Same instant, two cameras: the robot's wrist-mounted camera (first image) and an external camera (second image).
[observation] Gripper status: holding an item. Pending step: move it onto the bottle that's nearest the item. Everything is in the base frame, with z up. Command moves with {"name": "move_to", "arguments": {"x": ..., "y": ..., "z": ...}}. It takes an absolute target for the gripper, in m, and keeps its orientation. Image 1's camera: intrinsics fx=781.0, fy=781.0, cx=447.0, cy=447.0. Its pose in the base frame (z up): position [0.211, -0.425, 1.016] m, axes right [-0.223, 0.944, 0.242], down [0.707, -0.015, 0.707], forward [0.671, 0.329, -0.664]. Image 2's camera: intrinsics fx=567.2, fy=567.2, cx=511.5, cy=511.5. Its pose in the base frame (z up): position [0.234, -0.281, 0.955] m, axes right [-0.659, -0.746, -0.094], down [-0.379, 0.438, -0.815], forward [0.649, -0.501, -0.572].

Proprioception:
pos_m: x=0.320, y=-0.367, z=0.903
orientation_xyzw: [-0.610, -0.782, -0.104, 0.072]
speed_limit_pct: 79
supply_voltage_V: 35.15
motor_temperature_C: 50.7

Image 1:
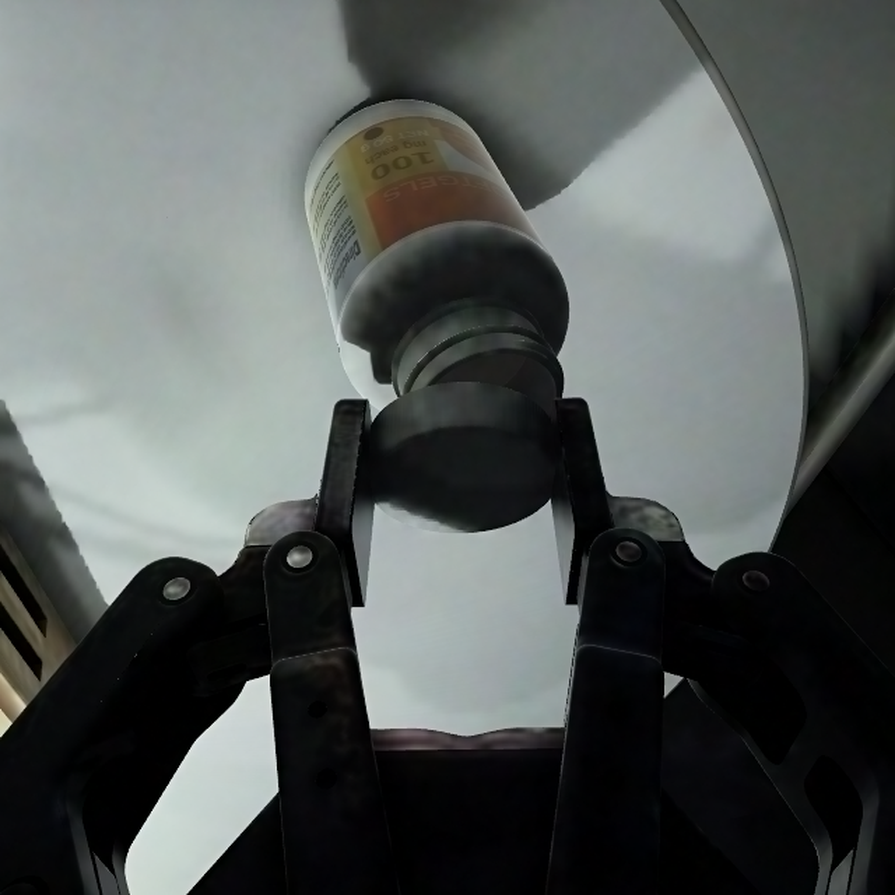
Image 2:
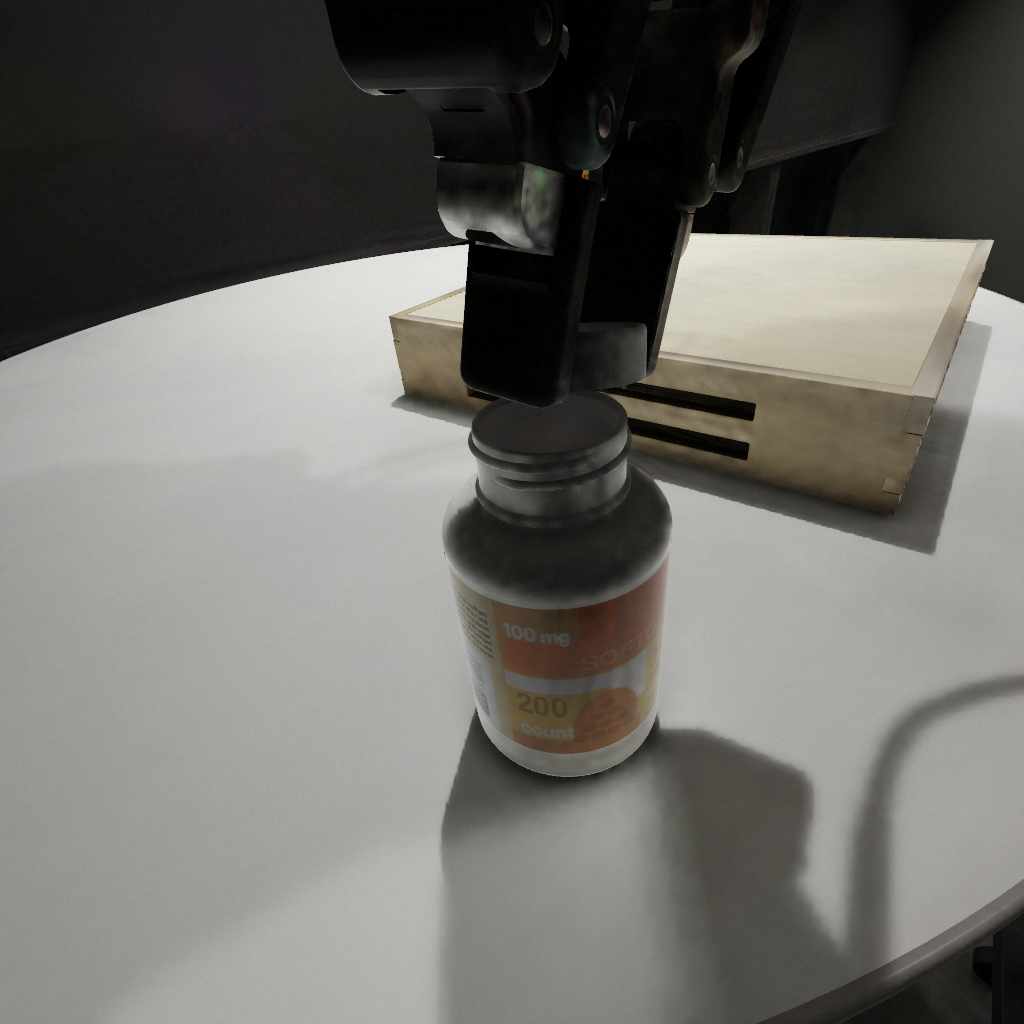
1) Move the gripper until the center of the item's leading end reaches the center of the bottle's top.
{"name": "move_to", "arguments": {"x": 0.316, "y": -0.360, "z": 0.897}}
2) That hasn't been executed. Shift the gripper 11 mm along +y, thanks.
{"name": "move_to", "arguments": {"x": 0.320, "y": -0.356, "z": 0.903}}
